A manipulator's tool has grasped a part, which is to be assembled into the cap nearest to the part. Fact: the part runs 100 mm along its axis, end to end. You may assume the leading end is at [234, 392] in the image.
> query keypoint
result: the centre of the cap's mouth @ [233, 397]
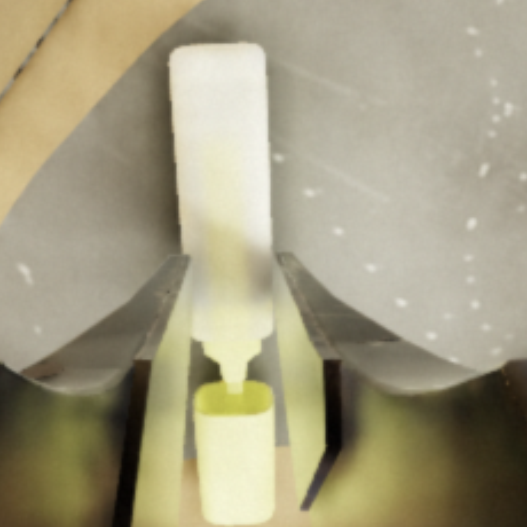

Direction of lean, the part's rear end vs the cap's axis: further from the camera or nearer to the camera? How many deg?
2 degrees nearer
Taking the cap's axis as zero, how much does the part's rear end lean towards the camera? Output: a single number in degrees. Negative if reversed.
2
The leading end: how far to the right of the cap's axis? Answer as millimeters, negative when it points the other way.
0.5
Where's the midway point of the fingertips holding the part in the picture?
[227, 248]
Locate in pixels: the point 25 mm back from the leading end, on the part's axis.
[231, 319]
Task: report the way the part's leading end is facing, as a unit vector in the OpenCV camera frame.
[0.04, 0.94, 0.33]
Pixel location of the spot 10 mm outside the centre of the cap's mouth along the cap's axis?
[232, 369]
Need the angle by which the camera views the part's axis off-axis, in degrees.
50
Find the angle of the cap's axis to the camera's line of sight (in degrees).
51
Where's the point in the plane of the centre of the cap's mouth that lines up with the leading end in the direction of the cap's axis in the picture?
[235, 397]
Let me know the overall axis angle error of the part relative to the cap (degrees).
2
